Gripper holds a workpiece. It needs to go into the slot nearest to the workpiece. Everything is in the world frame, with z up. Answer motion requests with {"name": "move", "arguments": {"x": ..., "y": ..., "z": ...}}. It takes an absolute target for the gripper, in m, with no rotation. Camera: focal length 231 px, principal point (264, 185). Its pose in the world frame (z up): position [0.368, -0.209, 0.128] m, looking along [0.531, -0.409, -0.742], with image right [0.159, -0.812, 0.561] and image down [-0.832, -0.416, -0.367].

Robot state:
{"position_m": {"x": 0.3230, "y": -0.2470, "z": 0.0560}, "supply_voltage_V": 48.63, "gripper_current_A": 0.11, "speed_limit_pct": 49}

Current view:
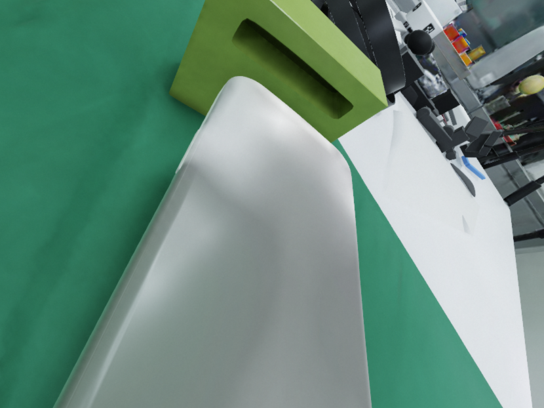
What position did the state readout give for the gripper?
{"x": 0.3230, "y": -0.2470, "z": 0.0560}
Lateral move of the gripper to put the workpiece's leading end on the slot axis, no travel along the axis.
{"name": "move", "arguments": {"x": 0.3230, "y": -0.2463, "z": 0.0577}}
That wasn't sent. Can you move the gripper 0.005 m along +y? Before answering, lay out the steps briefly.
Now at {"x": 0.3230, "y": -0.2470, "z": 0.0560}
Move by {"x": 0.0000, "y": 0.0050, "z": 0.0000}
x: 0.3230 + 0.0000 = 0.3230
y: -0.2470 + 0.0050 = -0.2420
z: 0.0560 + 0.0000 = 0.0560
Final answer: {"name": "move", "arguments": {"x": 0.3230, "y": -0.2420, "z": 0.0560}}
